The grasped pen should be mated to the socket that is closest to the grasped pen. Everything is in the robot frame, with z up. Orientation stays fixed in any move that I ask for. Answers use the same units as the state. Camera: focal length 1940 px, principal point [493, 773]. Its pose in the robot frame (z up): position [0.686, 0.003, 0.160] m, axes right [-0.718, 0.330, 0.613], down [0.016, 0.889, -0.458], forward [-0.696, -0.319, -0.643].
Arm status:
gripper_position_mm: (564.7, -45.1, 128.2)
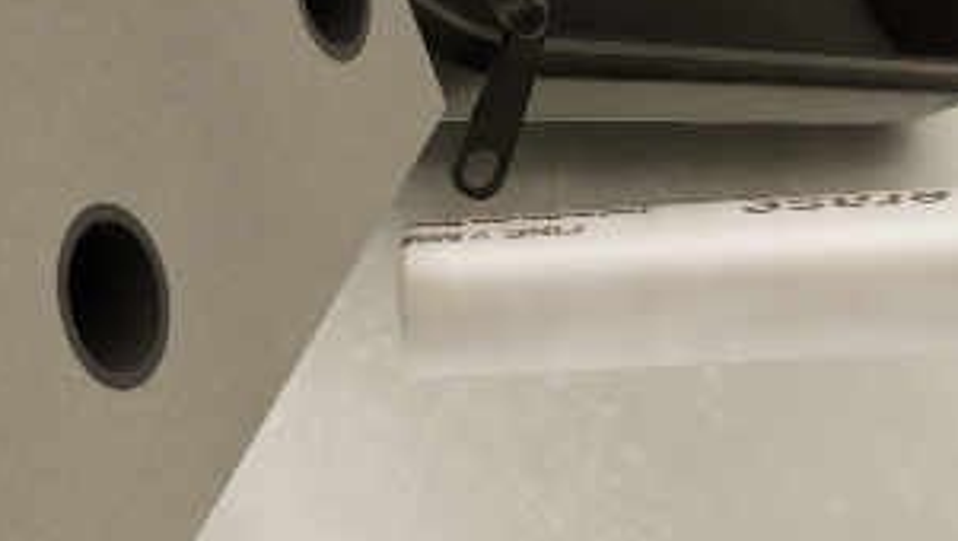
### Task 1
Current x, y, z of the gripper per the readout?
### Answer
(564.7, -45.1, 128.2)
